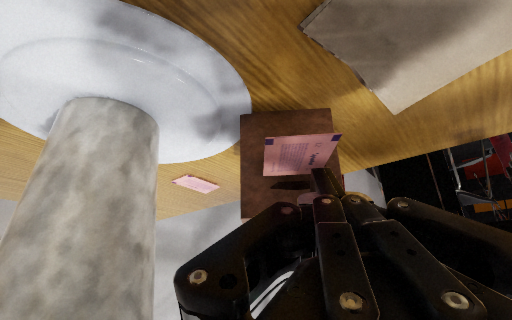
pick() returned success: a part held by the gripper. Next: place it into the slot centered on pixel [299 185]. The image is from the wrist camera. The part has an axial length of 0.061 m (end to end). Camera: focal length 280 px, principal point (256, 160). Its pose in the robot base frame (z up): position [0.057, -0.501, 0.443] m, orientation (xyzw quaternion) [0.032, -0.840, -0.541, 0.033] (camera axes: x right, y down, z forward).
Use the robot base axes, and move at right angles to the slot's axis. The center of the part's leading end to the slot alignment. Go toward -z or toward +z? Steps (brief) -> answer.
Move to the right ≈ 6.2 mm, along [-0.95, -0.14, 0.28]
Move further from the camera ≈ -0.6 mm, along [-0.27, -0.04, -0.96]
z: 6.2 × 0.28 + -0.6 × -0.96 = 2.3 mm
So: +z
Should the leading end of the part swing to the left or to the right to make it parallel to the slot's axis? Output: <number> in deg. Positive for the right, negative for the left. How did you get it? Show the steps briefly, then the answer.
Leading end at (291, 174)
50 mm back along its center line: (301, 144)
If it were straight, that would be at (298, 135)
The difference has a component of 5.0 px to the right
At about 2.22 px/mm, that's 5.0 / 2.22 = 2.3 mm
Its back end leans asin(2.3 / 50) = 3° that way, so its leading end points to the left
So: +3
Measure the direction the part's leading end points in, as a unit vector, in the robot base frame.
[-0.12, 0.99, -0.10]
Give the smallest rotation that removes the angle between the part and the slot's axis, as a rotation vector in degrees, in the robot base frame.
[6, 1, 1]
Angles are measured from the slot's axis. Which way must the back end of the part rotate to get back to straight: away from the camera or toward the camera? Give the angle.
Away from the camera, 5°
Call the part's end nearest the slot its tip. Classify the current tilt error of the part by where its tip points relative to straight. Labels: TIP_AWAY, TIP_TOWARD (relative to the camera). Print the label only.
TIP_AWAY
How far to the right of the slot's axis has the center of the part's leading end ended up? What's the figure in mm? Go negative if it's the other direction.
-6.2
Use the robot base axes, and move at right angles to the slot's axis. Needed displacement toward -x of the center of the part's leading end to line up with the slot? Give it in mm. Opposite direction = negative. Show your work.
Move to the right ≈ 6.2 mm, along [-0.95, -0.14, 0.28]
Move further from the camera ≈ -0.6 mm, along [-0.27, -0.04, -0.96]
x: 6.2 × -0.95 + -0.6 × -0.27 = -5.7 mm
So: +5.7
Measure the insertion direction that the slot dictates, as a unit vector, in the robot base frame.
[-0.14, 0.99, 0.00]
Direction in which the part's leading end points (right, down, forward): [0.03, 0.32, 0.95]
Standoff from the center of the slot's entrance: 14.4 mm
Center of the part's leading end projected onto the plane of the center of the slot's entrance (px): (290, 182)
